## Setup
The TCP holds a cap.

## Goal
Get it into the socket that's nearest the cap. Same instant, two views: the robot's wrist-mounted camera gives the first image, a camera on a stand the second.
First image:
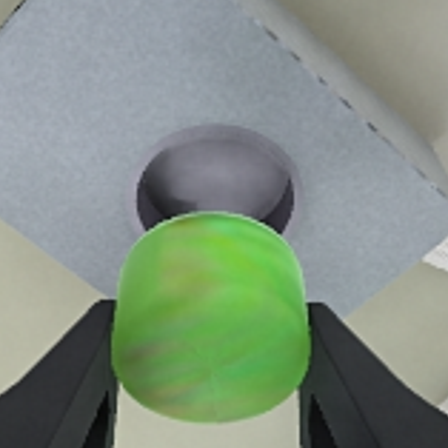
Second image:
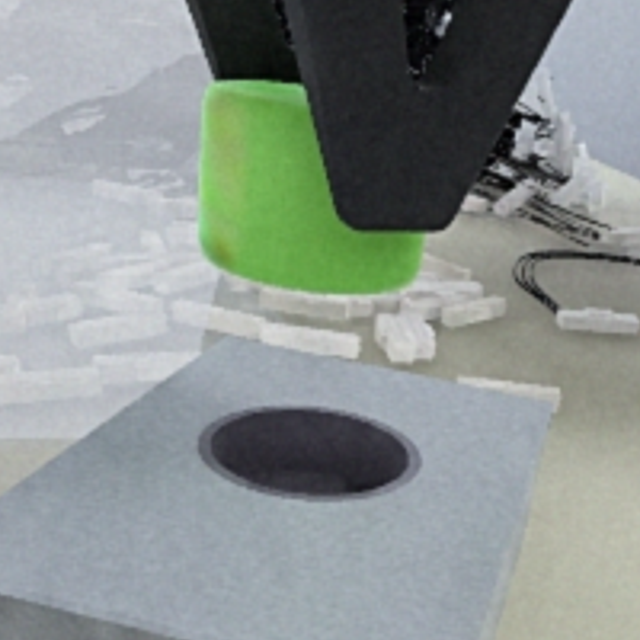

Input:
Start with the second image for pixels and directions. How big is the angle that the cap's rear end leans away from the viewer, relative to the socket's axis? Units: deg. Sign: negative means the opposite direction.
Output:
1

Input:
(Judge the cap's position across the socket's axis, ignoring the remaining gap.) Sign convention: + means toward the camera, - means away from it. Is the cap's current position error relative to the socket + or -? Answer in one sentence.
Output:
The error is +.

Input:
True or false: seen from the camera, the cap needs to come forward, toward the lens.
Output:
False
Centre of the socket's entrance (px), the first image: (215, 203)
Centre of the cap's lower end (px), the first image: (210, 283)
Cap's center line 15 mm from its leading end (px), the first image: (210, 347)
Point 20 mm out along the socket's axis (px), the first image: (215, 264)
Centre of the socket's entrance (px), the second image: (311, 448)
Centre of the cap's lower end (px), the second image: (310, 262)
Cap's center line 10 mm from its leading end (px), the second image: (316, 179)
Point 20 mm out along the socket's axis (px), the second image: (318, 318)
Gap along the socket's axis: 27.7 mm
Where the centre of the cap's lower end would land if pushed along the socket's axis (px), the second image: (301, 452)
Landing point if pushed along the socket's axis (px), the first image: (211, 194)
